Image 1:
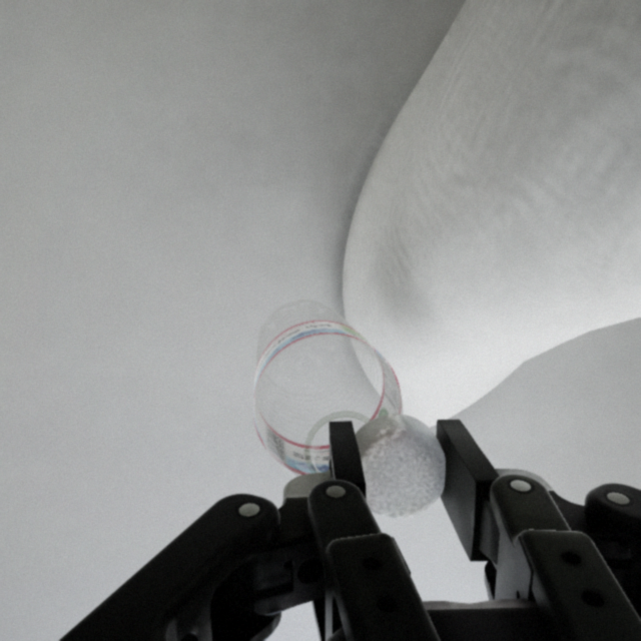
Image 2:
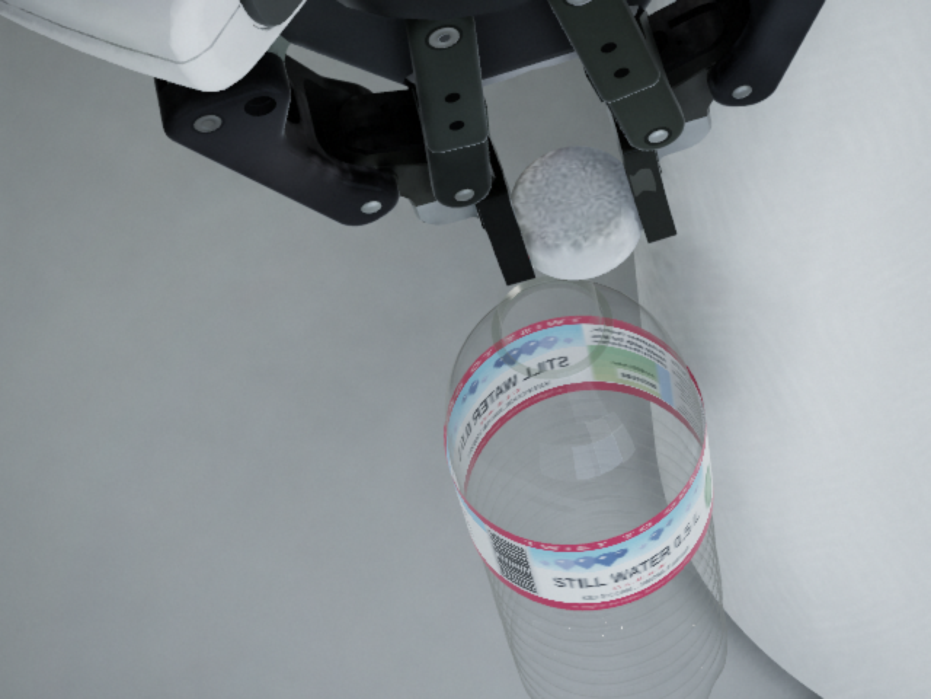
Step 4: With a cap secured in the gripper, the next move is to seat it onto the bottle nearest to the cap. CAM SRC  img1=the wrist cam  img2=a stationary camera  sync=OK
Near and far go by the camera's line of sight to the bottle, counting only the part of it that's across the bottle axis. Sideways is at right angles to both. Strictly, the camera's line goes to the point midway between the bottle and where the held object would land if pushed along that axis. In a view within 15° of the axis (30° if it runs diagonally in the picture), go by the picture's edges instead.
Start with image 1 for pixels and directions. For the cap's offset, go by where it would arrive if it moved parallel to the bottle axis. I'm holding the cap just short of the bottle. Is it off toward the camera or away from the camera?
It's off toward the camera.
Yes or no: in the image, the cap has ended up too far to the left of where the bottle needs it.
No
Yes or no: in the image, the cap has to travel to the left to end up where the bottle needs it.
Yes
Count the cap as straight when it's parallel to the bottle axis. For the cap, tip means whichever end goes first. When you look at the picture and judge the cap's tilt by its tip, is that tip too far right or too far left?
The tip is too far right.
